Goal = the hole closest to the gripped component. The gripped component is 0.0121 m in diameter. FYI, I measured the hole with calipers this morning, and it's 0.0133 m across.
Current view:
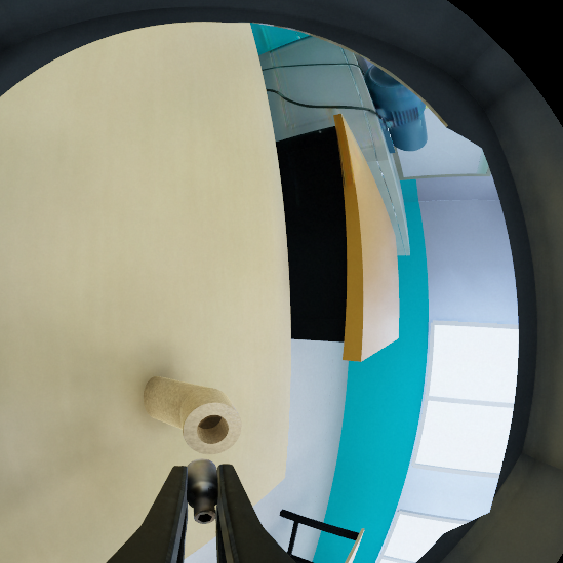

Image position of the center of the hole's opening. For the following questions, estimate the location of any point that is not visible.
x=212, y=429
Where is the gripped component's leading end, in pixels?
x=200, y=469
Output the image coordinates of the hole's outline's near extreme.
x=209, y=415
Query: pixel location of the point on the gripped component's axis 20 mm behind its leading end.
x=204, y=510
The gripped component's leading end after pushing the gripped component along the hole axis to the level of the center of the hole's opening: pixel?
x=196, y=450
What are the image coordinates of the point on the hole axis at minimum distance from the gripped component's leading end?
x=219, y=447
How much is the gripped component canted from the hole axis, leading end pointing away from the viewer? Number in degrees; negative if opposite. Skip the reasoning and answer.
-6
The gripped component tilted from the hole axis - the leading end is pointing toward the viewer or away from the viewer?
toward
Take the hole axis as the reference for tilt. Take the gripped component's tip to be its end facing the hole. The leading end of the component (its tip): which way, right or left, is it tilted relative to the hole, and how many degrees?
Right, 5°
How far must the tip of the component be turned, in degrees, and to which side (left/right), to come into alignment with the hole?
5 degrees, left
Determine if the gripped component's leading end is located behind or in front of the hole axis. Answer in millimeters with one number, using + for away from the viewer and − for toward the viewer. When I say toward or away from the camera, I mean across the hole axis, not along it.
7.6
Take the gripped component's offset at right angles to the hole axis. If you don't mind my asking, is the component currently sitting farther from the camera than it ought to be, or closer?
farther
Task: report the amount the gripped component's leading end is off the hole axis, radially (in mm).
11.5 mm
